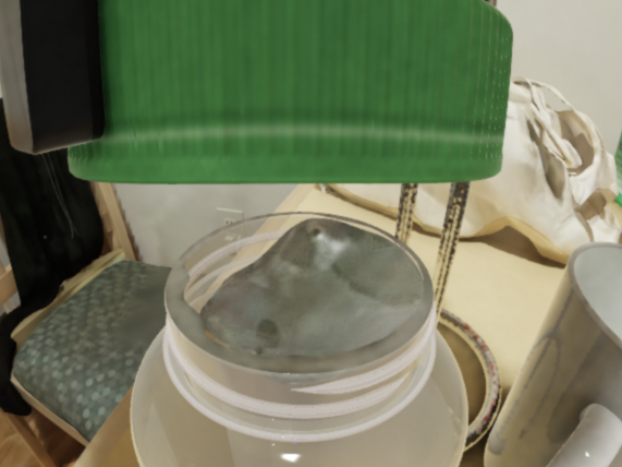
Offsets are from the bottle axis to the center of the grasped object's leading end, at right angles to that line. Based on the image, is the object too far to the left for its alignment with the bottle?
Yes
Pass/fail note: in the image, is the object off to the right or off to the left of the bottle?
Off to the left
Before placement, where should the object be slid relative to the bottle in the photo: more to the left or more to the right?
It should be slid more to the right.
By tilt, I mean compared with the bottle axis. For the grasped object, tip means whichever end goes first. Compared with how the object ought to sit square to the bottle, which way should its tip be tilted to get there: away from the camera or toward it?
Away from the camera
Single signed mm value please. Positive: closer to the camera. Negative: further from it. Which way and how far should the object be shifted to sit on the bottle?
-3.8
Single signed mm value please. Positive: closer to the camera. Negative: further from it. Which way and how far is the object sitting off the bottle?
3.8
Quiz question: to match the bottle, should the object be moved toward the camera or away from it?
Away from it
